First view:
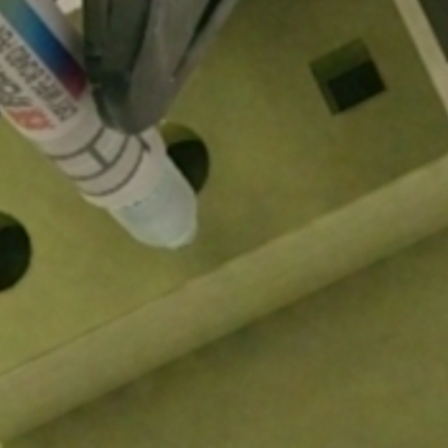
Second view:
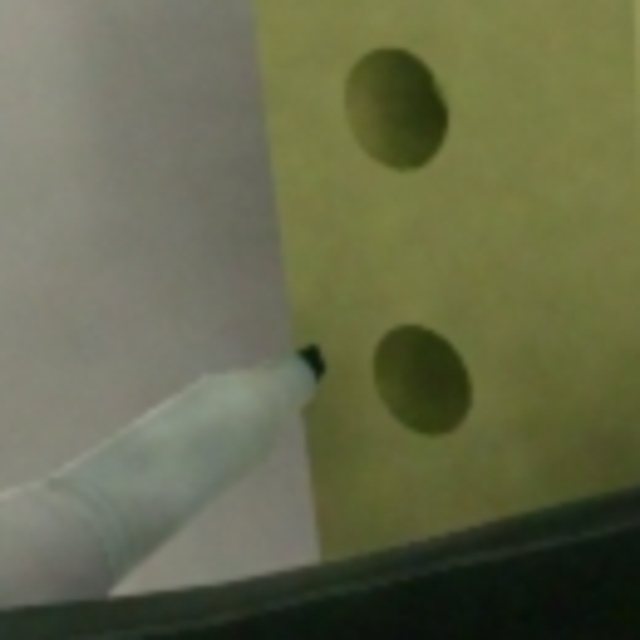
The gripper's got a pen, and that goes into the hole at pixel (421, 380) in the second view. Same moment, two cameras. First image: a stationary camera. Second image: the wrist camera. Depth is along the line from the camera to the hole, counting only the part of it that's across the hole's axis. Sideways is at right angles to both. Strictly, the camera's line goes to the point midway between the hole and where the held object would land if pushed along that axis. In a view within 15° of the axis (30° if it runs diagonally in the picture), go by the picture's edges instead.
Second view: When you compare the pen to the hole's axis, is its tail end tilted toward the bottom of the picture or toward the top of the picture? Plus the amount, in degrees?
4.4° down

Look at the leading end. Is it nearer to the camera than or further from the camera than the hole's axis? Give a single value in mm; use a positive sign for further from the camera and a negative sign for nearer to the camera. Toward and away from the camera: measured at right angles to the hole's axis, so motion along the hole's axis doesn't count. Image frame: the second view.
+6.4

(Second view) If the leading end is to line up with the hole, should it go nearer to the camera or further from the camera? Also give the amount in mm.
6.4 mm nearer

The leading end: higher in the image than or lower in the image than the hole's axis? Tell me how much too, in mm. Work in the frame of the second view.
5.6 mm higher

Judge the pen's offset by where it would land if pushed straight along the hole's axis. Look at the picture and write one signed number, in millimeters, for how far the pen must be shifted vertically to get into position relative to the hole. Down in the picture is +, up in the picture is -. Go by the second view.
+5.6 mm

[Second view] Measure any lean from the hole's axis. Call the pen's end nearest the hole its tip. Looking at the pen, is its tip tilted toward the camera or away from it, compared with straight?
away

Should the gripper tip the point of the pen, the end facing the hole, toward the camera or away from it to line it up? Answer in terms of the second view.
Toward the camera

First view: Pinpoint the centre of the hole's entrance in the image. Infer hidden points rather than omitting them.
[167, 164]

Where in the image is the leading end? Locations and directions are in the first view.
[184, 237]

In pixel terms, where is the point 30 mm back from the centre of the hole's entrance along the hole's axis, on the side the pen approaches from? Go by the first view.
[109, 120]

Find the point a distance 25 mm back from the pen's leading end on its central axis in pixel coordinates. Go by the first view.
[135, 181]

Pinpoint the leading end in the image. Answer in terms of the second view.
[318, 359]

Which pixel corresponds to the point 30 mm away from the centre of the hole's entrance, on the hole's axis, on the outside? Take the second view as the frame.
[167, 539]

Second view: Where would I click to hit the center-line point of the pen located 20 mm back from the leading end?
[172, 465]

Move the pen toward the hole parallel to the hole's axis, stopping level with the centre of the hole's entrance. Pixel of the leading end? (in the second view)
[333, 350]

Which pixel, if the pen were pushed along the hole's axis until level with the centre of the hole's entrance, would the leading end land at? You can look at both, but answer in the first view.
[187, 239]
